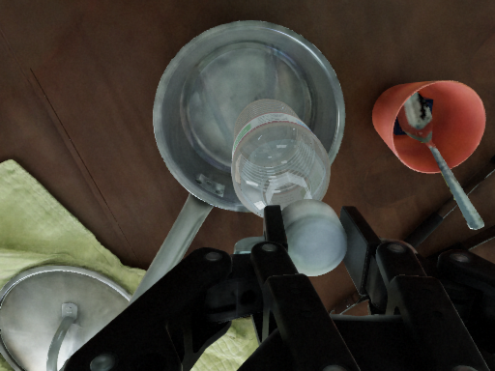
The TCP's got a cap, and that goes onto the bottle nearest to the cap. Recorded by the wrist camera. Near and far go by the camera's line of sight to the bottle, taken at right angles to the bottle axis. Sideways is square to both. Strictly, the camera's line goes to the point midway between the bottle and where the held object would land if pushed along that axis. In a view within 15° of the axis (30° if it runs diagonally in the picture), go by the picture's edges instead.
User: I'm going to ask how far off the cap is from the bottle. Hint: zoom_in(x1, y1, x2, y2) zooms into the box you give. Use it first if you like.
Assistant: zoom_in(240, 130, 360, 250)
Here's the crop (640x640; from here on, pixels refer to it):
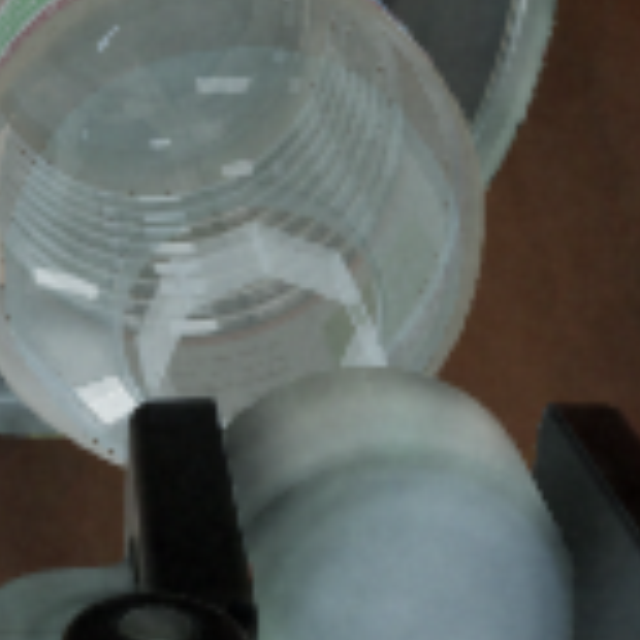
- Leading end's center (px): (355, 527)
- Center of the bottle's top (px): (268, 379)
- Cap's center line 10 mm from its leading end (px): (376, 583)
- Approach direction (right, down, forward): [-0.02, -0.34, 0.94]
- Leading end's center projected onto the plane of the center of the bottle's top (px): (300, 379)
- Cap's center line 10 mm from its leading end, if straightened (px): (376, 582)

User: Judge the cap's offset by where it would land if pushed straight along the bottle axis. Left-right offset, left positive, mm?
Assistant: -3.0 mm

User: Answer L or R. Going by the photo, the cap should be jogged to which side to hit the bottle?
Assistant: L
